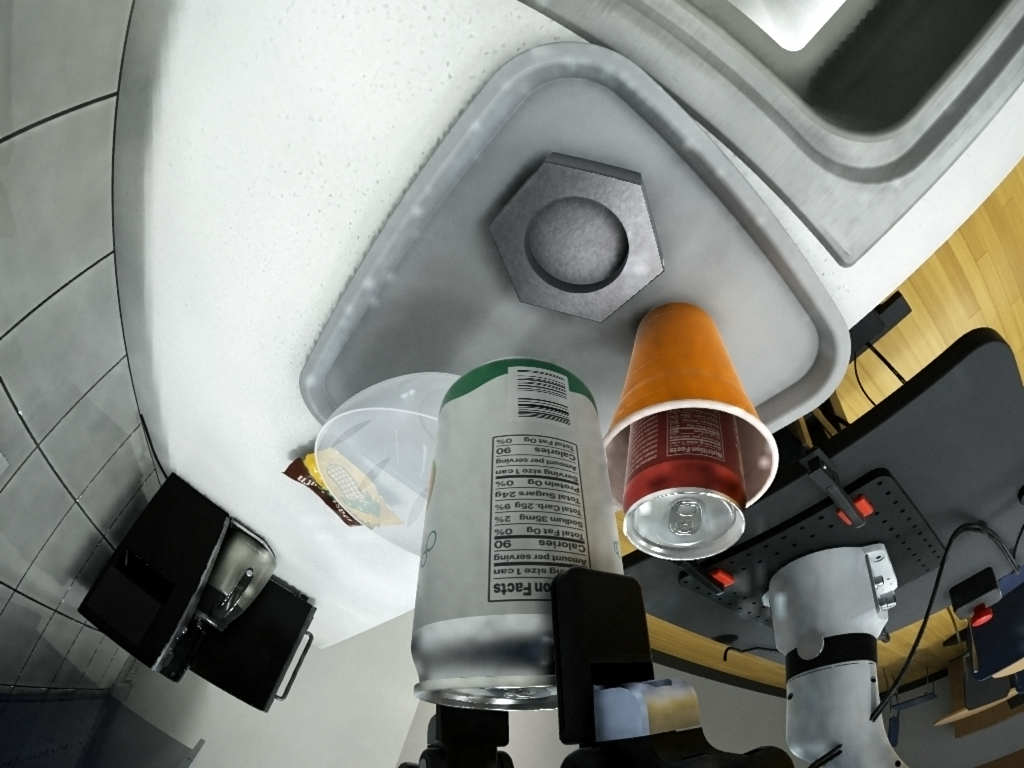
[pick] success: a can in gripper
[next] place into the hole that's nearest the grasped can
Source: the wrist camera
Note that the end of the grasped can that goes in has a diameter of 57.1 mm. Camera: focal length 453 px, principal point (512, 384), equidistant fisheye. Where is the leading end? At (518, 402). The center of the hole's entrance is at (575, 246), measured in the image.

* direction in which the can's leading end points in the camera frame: [0.00, -0.68, 0.73]
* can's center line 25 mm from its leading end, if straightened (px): (500, 451)
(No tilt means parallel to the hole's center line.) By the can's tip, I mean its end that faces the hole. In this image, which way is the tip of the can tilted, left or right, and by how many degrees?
Left, 14.3 degrees
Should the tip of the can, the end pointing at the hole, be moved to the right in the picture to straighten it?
Yes
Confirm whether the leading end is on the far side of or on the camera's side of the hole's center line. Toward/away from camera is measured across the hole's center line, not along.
far side
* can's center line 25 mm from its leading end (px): (518, 455)
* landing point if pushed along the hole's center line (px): (563, 272)
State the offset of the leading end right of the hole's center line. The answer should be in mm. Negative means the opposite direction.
-2
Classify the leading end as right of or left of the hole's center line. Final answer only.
left
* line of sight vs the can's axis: 45.5°
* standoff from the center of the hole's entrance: 114 mm
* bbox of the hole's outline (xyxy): [524, 196, 628, 293]
